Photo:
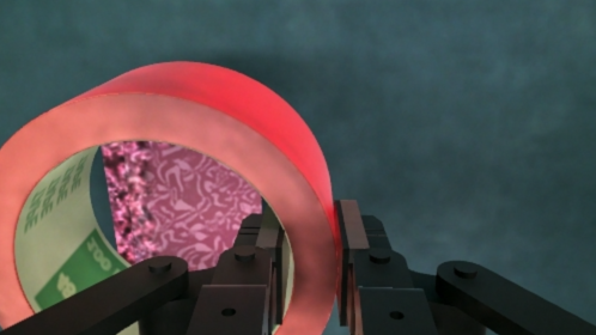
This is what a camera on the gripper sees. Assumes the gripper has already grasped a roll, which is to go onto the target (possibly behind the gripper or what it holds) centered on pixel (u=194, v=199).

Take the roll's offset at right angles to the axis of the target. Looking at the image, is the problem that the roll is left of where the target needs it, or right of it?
It's right of it.
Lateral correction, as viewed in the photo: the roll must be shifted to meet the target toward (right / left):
Left
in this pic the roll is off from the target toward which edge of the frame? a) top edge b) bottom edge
a
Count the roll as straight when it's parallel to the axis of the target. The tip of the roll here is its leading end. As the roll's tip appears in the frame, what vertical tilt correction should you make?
Tip tilted down
